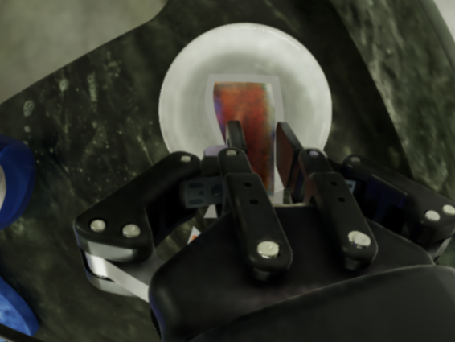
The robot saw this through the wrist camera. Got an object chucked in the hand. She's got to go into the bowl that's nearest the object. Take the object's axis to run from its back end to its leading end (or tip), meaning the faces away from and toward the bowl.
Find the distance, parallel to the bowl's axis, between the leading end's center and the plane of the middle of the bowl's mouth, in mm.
Unclear from nearly end-on: roughly 11 to 31 mm. A side view would help.
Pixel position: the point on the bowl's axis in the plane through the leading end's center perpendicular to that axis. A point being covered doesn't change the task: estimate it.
[255, 104]
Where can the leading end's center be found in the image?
[240, 148]
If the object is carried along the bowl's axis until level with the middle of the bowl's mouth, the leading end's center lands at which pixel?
[236, 145]
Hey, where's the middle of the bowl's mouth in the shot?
[248, 108]
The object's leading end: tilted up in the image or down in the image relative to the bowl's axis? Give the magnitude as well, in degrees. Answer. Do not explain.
Down, 20°
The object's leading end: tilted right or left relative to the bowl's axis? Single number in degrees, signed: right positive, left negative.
-1
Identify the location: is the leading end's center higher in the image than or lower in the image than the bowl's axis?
Lower
